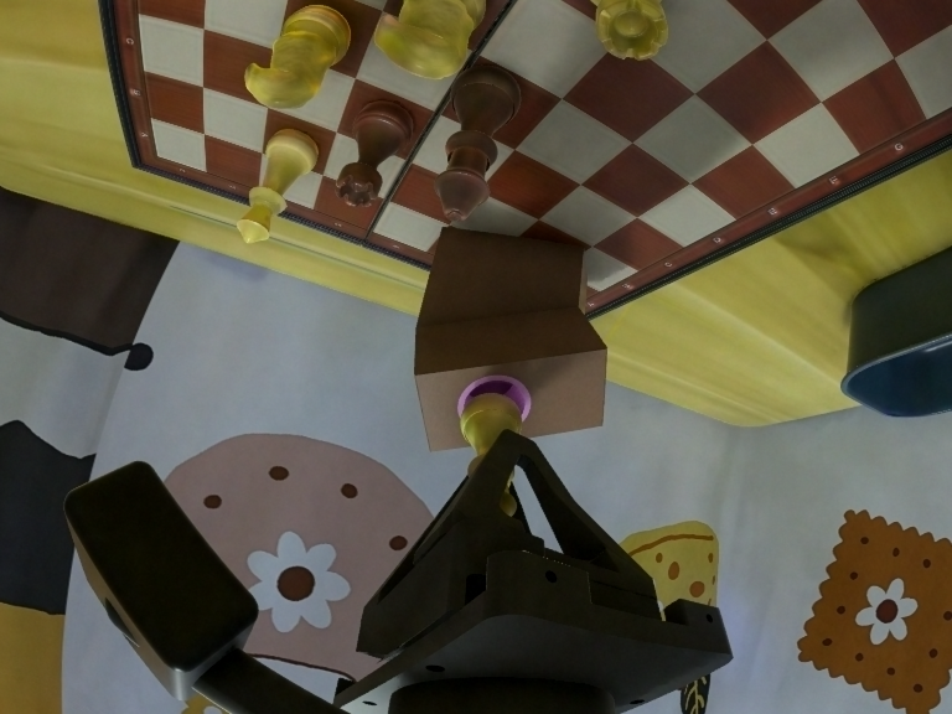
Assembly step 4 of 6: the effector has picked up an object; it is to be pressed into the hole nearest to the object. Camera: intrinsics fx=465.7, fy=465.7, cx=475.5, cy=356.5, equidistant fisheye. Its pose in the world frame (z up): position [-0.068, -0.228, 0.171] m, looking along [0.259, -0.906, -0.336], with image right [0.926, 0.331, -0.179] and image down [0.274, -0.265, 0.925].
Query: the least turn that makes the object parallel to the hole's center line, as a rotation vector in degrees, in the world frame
[-3, 5, -4]

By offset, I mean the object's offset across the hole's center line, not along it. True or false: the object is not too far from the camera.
False

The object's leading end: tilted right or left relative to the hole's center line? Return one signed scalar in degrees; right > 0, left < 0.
7

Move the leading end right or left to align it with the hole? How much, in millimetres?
right, 2.2 mm

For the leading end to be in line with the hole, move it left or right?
right

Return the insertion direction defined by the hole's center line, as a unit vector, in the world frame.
[0.00, -0.69, -0.73]
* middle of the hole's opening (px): [494, 406]
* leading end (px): [491, 415]
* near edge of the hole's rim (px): [489, 381]
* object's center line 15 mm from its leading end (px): [491, 438]
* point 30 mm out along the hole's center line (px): [504, 452]
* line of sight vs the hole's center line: 36°
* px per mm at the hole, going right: 2.3
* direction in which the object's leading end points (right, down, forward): [0.03, -0.51, 0.86]
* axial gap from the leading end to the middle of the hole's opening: 2.9 mm
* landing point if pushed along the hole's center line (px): [490, 411]
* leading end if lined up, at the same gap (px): [495, 410]
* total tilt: 7°
